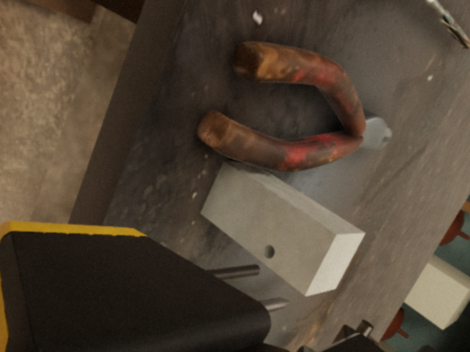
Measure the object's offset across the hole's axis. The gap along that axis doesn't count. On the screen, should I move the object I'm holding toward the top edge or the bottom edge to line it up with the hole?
top
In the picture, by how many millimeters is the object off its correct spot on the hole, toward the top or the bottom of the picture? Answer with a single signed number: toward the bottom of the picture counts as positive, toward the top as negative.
+7.2 mm
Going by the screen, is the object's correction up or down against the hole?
The correction is up on the screen.
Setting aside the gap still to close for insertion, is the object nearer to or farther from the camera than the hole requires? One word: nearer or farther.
nearer
